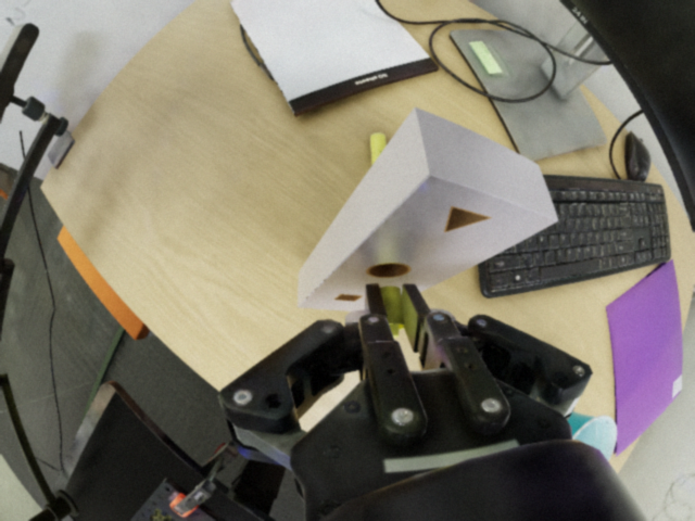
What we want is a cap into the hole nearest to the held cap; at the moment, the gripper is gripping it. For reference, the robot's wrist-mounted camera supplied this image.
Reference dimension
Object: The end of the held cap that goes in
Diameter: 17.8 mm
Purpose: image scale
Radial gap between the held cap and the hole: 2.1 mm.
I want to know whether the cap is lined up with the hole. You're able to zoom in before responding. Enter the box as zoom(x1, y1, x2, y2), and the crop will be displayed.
zoom(340, 250, 450, 360)
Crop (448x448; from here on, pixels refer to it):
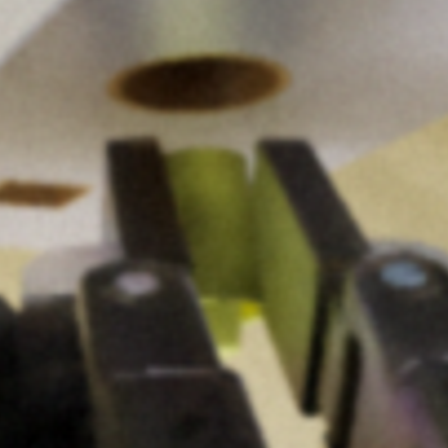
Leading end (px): [197, 165]
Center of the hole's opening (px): [198, 85]
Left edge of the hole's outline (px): [117, 91]
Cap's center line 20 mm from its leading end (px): [206, 299]
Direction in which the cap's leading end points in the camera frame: [-0.01, -0.89, 0.45]
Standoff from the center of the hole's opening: 7.0 mm
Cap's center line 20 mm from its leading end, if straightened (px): [204, 301]
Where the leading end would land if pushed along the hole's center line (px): [194, 119]

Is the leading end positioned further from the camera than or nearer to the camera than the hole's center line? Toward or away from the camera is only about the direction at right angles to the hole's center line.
Further

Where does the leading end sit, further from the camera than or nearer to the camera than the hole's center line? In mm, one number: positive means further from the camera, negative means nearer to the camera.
15.1

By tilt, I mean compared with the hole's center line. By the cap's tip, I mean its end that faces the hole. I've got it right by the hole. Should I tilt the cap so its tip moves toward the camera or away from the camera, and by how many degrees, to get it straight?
Tip toward the camera, 5°

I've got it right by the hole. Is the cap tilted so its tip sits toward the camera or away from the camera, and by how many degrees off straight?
Tip away from the camera, 5°

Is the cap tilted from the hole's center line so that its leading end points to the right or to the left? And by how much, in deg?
Left, 1°
